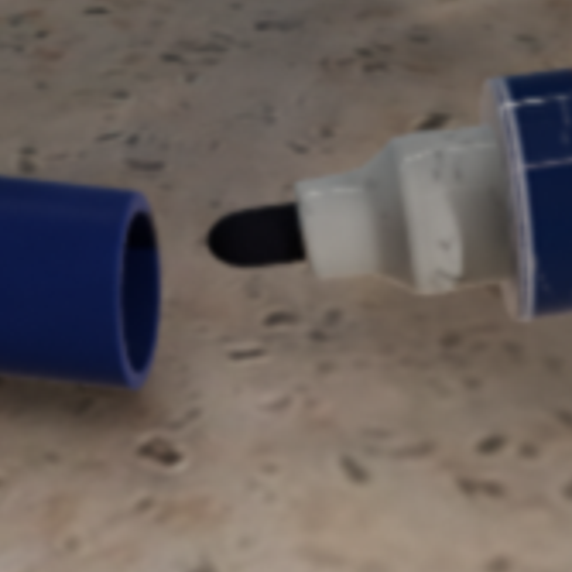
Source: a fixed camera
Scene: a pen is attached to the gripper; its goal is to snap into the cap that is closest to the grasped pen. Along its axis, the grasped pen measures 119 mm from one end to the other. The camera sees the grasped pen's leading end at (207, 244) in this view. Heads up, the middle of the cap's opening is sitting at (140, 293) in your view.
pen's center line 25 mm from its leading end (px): (514, 202)
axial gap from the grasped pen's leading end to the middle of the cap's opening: 5.3 mm
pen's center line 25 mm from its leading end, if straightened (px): (517, 278)
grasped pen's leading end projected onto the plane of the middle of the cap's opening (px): (139, 237)

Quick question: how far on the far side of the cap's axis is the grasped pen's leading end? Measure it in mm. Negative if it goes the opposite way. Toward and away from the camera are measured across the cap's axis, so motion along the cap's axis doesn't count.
-0.7

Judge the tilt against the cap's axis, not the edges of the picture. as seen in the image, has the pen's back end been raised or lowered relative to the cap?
it's been raised.
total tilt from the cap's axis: 14 degrees
